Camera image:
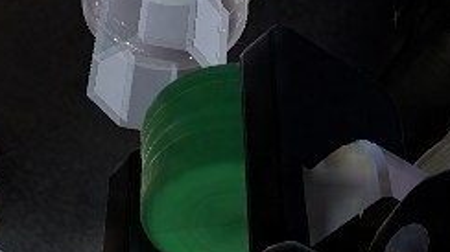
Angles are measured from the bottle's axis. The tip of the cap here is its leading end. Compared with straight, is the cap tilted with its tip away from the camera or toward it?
It's tilted with its tip away from the camera.
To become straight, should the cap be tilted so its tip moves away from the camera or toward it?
It should be tilted so its tip moves toward the camera.
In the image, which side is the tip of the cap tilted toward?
Left
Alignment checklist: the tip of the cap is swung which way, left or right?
left
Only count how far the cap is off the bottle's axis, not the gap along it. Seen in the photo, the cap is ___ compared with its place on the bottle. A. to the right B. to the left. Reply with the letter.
A
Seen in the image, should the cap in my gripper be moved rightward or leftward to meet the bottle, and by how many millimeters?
Leftward, 11 mm
